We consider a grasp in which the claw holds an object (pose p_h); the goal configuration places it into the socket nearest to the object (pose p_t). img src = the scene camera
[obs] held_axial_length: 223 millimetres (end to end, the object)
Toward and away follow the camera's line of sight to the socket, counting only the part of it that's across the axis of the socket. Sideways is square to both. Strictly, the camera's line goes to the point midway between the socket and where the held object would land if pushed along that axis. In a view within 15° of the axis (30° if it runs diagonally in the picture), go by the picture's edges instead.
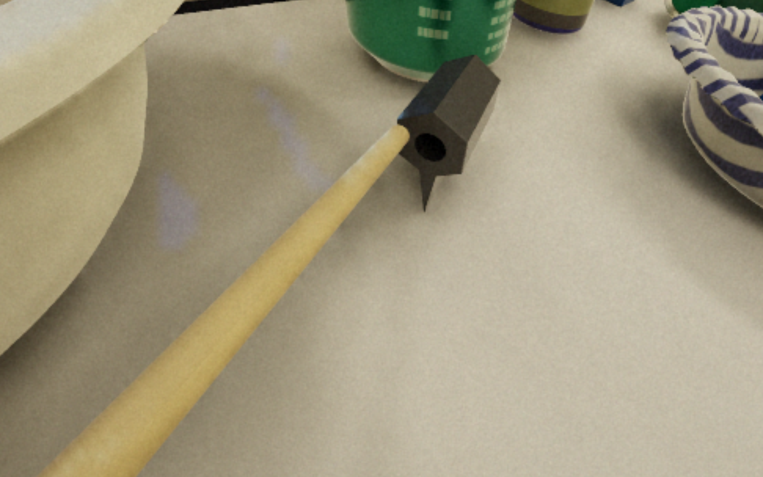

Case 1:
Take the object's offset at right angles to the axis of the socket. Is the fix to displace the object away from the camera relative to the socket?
Yes
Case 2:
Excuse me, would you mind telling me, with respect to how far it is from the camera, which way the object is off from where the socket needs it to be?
Too near the camera
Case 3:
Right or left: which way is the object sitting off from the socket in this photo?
left
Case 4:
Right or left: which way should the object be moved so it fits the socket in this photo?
right
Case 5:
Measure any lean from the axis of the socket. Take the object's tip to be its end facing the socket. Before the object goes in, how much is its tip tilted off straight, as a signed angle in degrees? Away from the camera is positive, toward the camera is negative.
+17°
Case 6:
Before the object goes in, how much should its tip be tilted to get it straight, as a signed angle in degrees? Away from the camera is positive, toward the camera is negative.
-17°
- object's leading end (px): [399, 134]
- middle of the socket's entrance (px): [430, 147]
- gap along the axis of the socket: 3.3 mm
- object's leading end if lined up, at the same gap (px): [424, 156]
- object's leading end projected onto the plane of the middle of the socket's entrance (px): [406, 126]
